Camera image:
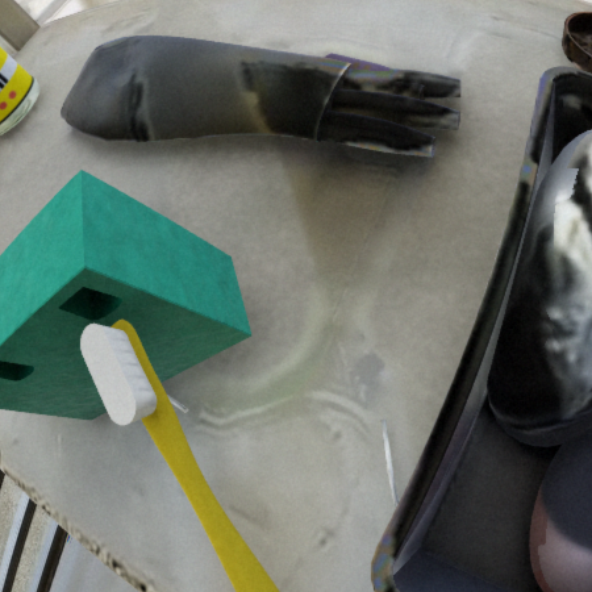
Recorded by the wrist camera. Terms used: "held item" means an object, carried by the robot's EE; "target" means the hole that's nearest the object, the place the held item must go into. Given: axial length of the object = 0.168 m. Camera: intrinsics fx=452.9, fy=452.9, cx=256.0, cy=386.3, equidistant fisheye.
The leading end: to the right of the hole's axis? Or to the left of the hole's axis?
Right

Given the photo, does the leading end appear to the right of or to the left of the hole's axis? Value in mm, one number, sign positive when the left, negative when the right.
-2.6

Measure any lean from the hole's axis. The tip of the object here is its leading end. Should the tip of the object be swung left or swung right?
It should be swung right.

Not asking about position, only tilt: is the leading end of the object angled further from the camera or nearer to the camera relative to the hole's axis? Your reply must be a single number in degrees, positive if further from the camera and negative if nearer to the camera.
-2.1

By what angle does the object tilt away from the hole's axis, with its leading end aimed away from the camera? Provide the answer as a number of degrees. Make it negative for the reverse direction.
-2.1
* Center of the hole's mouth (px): (91, 305)
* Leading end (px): (102, 325)
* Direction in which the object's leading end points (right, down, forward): [-0.48, -0.86, 0.17]
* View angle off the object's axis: 64.3°
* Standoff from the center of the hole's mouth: 7.6 mm
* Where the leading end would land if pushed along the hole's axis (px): (100, 303)
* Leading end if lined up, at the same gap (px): (93, 327)
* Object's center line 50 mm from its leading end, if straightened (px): (128, 502)
